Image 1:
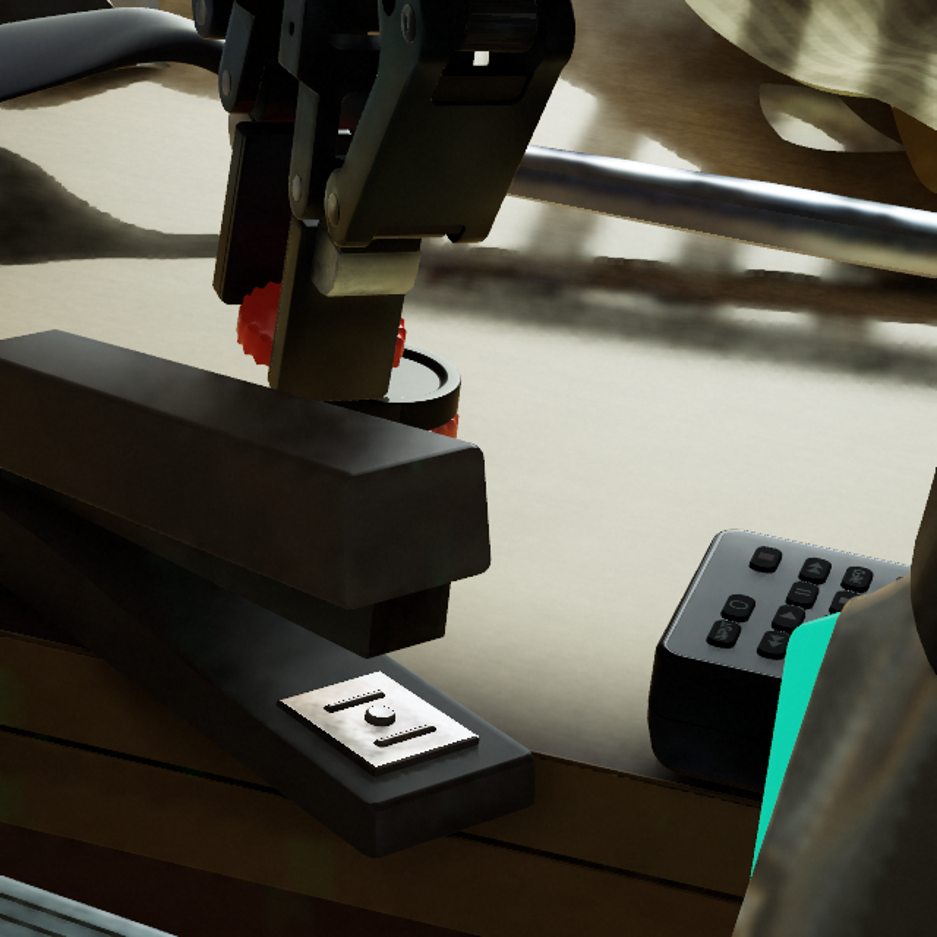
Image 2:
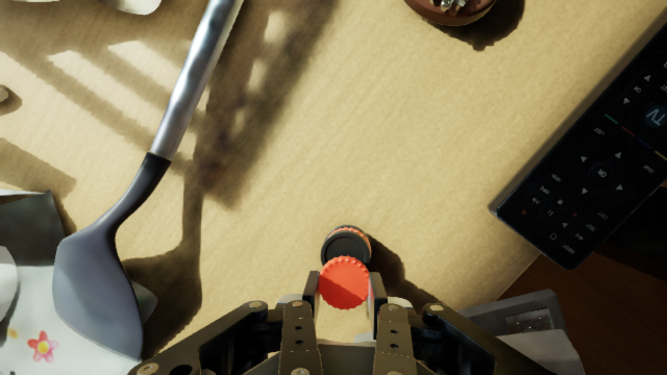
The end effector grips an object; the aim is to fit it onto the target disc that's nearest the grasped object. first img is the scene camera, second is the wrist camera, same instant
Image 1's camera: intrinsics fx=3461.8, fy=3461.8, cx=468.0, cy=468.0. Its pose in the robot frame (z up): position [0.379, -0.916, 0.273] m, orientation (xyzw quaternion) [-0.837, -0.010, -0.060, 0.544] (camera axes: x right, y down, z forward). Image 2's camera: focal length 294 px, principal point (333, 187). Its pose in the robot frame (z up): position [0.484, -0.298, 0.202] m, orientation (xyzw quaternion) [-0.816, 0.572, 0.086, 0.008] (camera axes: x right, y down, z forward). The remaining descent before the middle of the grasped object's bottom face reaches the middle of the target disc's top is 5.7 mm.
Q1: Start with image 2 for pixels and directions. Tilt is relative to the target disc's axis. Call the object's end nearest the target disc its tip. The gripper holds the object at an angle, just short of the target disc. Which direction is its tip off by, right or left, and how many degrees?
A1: Left, 6.5 degrees
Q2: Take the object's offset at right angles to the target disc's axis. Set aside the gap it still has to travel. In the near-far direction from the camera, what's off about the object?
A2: It's too far from the camera.
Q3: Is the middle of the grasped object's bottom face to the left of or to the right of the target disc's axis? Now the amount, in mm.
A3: Right, 4 mm
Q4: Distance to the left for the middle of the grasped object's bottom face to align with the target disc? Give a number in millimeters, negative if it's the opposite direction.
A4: 4
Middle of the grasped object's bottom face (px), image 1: (318, 346)
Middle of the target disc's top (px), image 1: (379, 370)
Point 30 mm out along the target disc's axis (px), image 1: (395, 223)
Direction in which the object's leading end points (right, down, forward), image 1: [-0.15, 0.85, 0.50]
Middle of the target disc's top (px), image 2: (345, 256)
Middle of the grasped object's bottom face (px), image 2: (344, 280)
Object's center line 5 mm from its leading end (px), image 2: (344, 283)
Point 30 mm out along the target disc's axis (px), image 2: (338, 274)
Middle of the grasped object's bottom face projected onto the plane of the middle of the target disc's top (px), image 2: (345, 276)
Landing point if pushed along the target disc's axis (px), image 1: (316, 374)
